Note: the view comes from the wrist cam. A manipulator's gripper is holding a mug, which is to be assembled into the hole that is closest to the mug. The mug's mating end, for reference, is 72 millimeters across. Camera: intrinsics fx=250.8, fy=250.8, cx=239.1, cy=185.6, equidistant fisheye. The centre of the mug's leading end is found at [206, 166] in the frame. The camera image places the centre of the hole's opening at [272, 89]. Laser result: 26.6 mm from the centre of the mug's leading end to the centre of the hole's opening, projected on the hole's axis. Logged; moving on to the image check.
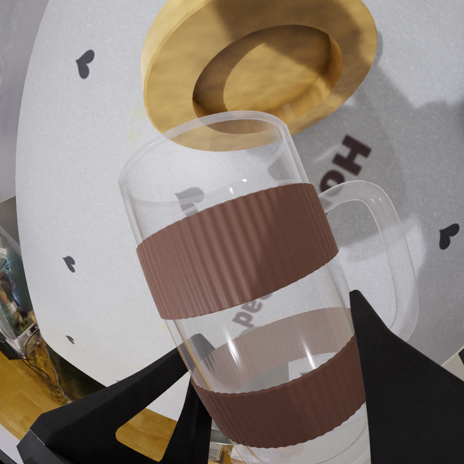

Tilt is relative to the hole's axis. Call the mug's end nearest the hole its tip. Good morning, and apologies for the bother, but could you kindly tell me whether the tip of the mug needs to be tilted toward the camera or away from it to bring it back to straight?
Away
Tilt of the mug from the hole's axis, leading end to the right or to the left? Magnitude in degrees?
4 deg left
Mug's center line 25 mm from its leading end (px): [226, 224]
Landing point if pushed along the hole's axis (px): [192, 115]
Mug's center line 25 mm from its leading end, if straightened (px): [222, 225]
